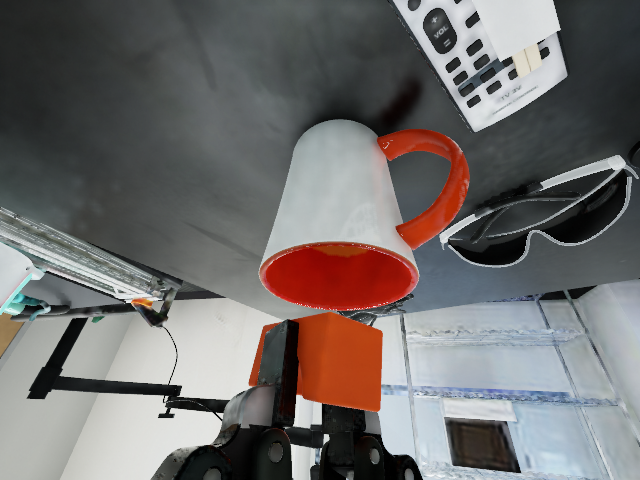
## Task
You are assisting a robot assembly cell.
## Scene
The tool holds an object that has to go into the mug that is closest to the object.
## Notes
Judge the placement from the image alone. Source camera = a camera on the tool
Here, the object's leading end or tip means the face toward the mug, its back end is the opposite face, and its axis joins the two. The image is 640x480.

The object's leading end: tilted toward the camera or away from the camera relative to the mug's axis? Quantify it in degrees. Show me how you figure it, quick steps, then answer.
If it were straight, the object would be seen about 75° from end-on
It's seen about 78° from end-on
Its back end leans 78 - 75 = 3° away from the camera, so its leading end points toward the camera
Answer: 3 degrees toward

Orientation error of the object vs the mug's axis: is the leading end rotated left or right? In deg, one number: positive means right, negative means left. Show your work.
Leading end at (315, 327)
20 mm back along its center line: (308, 372)
If it were straight, that would be at (313, 372)
The difference has a component of 5.0 px left
At about 2.23 px/mm, that's 5.0 / 2.23 = 2.2 mm
Its back end leans asin(2.2 / 20) = 6° that way, so its leading end points right
Answer: 6

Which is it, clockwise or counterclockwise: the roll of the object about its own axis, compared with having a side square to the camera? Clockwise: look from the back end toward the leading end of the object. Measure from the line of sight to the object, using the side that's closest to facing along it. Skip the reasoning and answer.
clockwise

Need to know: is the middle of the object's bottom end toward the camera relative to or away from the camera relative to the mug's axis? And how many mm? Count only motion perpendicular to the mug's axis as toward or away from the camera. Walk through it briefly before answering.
Leading end at (315, 327), mug at (337, 285)
Gap along the axis ≈ 26.8 mm
Pushed straight in, it lands at (318, 277)
Its miss has a component of 7.6 px toward the camera
Scale that way ≈ 0.75 px/mm
Offset = 7.6 / 0.75 = 10.1 mm
Answer: 10.1 mm toward

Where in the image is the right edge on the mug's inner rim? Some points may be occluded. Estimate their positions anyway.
(410, 288)

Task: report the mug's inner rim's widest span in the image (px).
148

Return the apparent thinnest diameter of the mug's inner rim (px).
62

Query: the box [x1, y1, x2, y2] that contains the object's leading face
[262, 310, 384, 337]

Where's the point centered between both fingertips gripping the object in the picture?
(312, 335)

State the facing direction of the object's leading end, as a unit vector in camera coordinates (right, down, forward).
[0.16, -0.85, 0.51]

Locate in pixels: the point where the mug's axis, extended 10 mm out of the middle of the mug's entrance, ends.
(336, 302)

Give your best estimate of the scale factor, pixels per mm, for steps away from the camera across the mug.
0.7
